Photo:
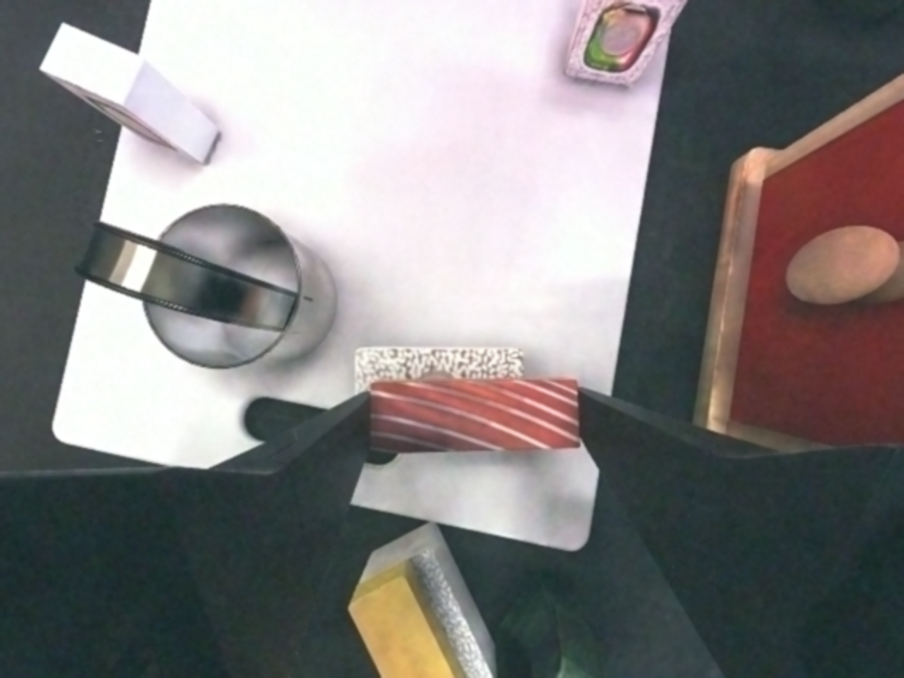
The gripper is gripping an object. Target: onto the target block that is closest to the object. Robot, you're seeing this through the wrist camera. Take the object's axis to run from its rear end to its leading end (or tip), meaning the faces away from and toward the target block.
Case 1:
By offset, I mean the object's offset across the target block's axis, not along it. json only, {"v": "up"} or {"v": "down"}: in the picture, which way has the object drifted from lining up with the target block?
{"v": "down"}
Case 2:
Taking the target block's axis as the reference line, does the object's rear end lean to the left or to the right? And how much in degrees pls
4 degrees right
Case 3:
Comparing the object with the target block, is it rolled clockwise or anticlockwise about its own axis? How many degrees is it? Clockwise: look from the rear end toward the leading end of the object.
1 degree anticlockwise
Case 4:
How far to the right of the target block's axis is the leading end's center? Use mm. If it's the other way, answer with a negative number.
13.9
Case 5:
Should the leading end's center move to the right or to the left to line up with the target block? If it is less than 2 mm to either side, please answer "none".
left
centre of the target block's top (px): (438, 392)
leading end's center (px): (473, 409)
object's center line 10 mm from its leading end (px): (476, 415)
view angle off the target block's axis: 9 degrees
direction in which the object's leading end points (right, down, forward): [-0.05, 0.05, 1.00]
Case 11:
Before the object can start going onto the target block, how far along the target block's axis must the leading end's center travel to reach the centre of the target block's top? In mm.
Hard to tell when looking along the axis: about 0 to 8 mm. A look from the side would settle it.
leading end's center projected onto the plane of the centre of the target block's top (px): (472, 406)
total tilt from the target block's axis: 4 degrees
